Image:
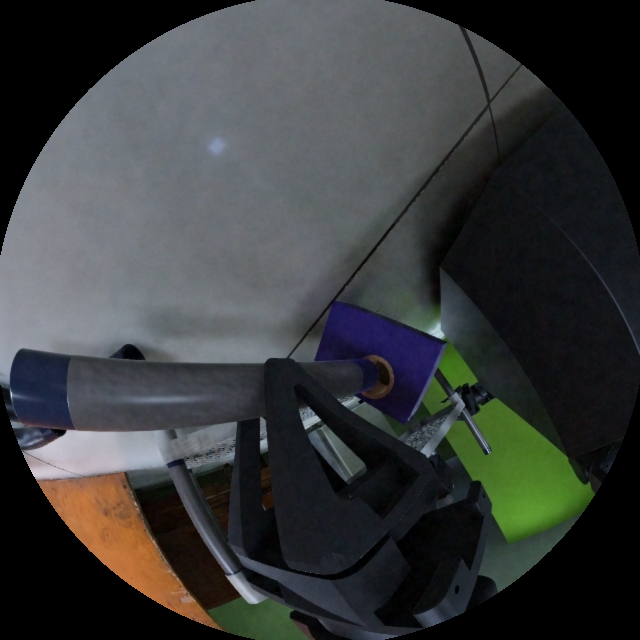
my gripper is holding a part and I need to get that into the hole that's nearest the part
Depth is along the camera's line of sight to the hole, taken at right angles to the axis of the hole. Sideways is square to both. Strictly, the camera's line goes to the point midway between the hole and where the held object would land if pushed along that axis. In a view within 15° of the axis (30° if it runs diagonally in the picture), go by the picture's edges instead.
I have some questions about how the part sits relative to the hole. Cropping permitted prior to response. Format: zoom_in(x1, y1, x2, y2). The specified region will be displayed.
zoom_in(290, 310, 410, 430)
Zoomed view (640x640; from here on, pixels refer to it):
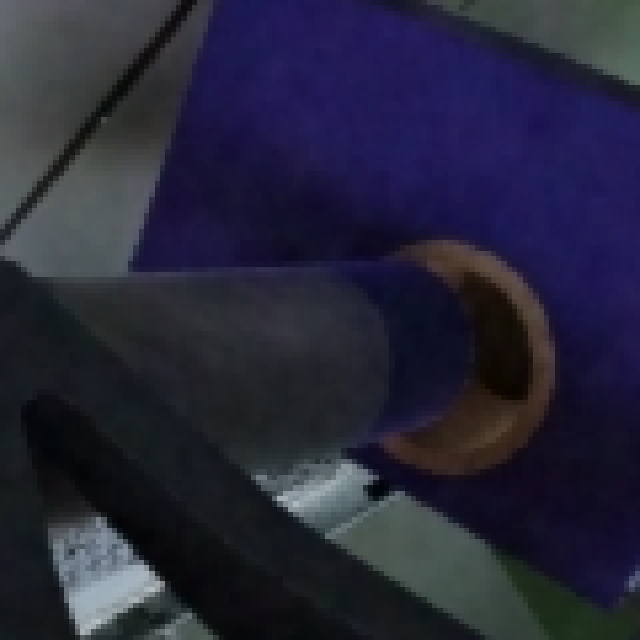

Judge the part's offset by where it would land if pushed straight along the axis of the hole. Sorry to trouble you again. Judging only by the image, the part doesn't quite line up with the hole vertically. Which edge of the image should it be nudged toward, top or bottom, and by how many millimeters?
Bottom, 4.4 mm

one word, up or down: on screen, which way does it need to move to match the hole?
down

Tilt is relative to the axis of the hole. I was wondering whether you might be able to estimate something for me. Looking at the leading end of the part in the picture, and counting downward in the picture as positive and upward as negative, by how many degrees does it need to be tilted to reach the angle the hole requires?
-5°

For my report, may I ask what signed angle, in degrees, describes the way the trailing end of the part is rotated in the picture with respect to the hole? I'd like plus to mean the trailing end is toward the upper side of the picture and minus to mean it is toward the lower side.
+5°

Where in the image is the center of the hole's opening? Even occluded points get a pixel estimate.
(442, 359)

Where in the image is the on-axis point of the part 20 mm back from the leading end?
(317, 359)

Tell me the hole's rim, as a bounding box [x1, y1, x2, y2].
[357, 264, 532, 452]

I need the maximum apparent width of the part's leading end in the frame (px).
170

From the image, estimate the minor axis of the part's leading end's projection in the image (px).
148

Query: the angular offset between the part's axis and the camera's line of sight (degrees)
30

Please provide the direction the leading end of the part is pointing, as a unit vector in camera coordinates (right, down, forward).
[0.66, 0.11, 0.74]

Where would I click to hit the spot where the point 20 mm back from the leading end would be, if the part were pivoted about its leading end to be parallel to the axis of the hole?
(324, 371)

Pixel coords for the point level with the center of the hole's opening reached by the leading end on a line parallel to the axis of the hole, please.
(435, 331)
